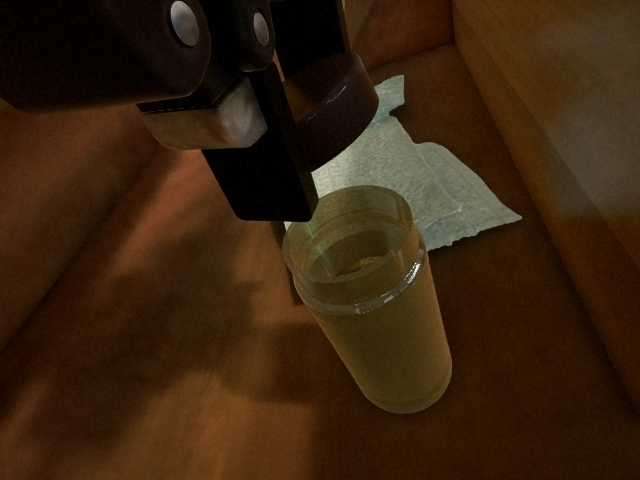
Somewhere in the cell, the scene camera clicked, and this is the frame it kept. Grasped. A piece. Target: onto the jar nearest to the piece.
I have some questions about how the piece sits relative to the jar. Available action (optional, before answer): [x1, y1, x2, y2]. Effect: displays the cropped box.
[140, 80, 450, 390]
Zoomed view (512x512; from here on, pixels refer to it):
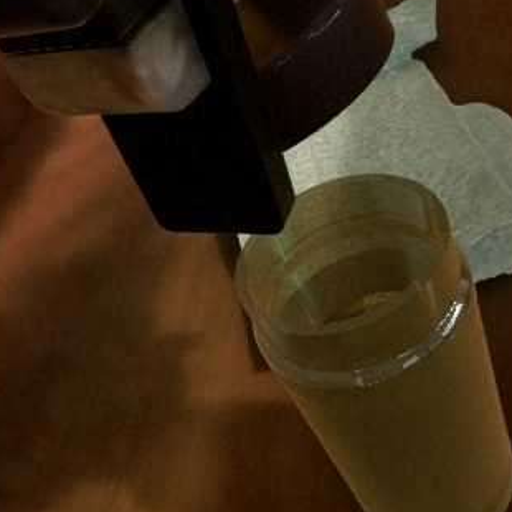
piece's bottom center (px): (279, 93)
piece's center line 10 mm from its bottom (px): (247, 44)
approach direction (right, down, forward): [0.33, 0.68, 0.65]
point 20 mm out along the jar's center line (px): (298, 151)
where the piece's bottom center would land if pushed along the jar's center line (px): (315, 184)
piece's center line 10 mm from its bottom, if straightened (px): (257, 40)
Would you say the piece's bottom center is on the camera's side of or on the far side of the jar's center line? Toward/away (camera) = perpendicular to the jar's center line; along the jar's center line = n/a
far side
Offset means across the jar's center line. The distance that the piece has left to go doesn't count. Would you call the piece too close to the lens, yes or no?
No
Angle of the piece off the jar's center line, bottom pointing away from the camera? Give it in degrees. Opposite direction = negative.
-5
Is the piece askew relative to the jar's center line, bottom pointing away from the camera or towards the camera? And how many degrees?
towards, 5°
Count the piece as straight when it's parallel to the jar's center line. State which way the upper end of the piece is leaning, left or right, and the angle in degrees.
Left, 10 degrees
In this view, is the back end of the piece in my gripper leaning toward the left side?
Yes
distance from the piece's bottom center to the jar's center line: 19.5 mm
